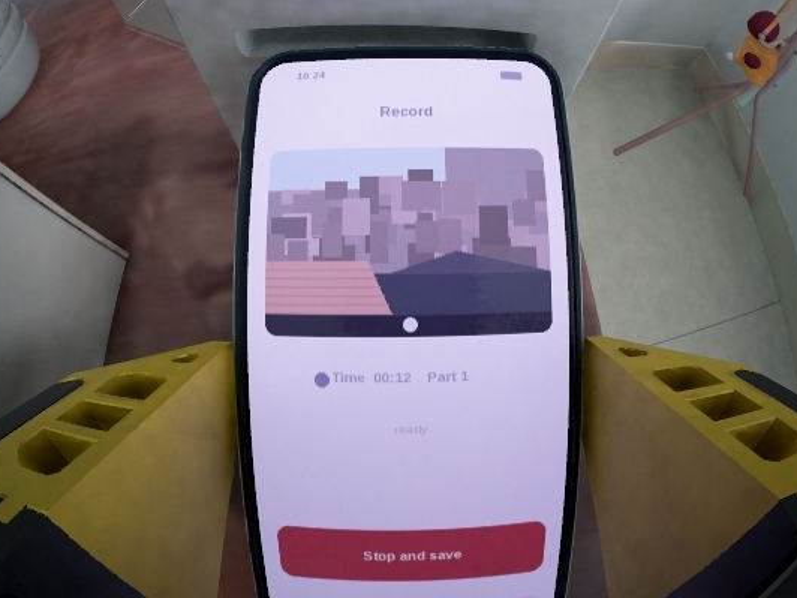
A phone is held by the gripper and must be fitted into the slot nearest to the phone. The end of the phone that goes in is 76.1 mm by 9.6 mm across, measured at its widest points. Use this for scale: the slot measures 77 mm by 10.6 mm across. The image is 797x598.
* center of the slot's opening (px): (385, 39)
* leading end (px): (406, 51)
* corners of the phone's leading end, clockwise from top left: (272, 47), (539, 46), (530, 64), (281, 65)
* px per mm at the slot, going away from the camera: 2.7
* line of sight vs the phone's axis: 58°
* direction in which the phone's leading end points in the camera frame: [-0.01, -0.99, 0.15]
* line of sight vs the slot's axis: 45°
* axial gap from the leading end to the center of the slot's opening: 4.4 mm
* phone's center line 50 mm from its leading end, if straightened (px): (406, 245)
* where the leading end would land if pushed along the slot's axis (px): (406, 38)

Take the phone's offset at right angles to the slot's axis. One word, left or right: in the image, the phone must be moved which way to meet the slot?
left

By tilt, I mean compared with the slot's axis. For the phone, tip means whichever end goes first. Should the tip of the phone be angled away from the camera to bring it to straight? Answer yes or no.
yes

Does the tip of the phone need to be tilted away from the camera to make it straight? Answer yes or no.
yes

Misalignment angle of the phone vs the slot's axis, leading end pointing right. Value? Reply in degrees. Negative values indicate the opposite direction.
-1

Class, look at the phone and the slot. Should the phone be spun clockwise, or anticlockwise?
clockwise
